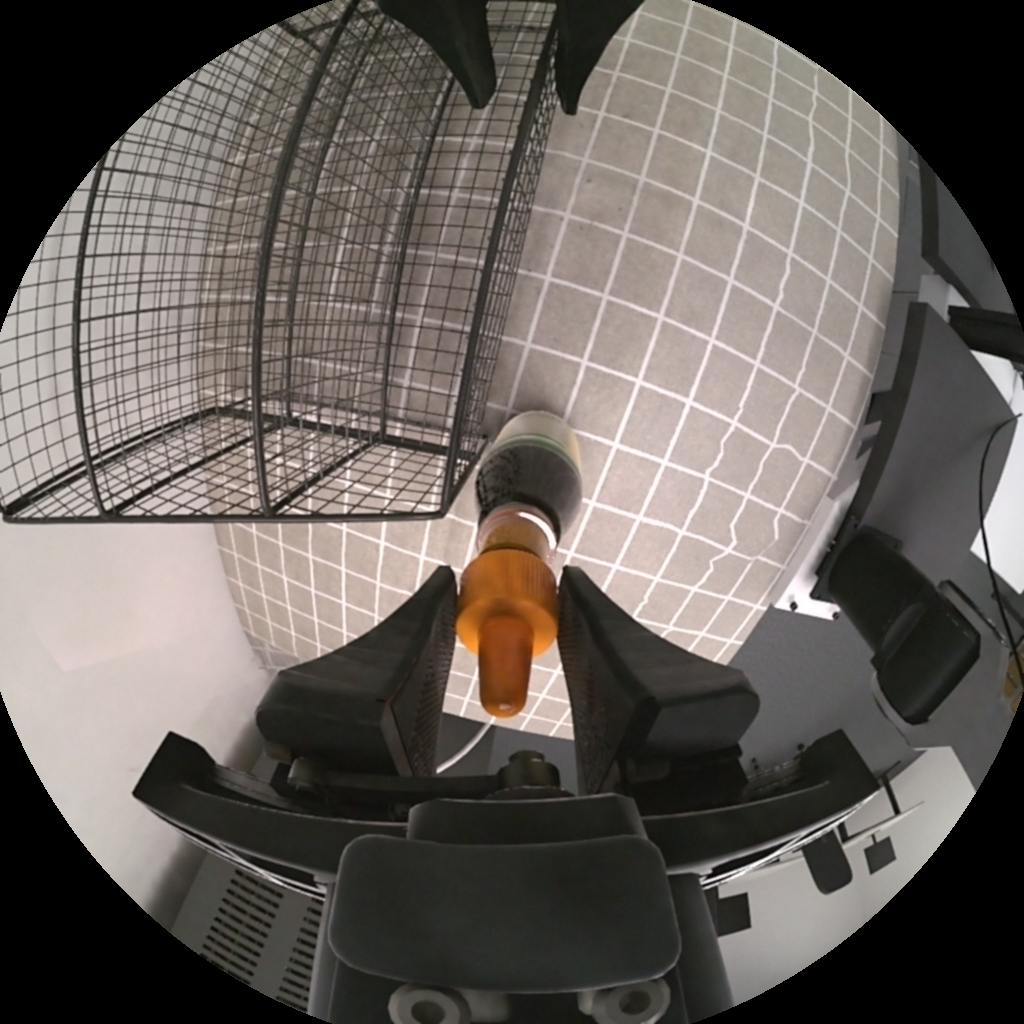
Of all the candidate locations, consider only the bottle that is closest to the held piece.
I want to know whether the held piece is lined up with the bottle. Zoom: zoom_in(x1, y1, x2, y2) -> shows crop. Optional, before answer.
zoom_in(380, 420, 690, 730)
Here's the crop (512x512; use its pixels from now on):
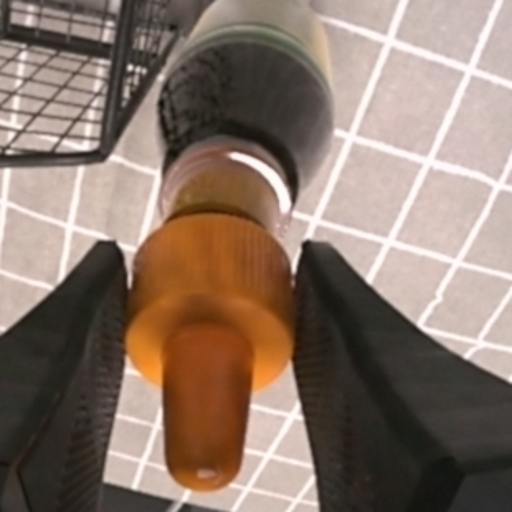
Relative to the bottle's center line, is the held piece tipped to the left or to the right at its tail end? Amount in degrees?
6° right
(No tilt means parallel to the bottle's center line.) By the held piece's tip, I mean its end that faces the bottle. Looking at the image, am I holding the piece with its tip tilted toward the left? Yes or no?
Yes
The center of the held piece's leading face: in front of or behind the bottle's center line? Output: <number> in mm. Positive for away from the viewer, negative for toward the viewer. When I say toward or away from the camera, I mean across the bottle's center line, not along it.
0
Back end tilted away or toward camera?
away
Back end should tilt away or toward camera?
toward
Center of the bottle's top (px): [214, 253]
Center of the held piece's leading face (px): [211, 277]
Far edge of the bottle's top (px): [204, 298]
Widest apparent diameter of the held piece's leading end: 161 px
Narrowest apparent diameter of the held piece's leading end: 120 px
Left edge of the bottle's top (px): [155, 240]
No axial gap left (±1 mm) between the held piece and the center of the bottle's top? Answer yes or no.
No
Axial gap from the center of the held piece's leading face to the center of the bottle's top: 8 mm
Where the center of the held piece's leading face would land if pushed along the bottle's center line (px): [217, 253]
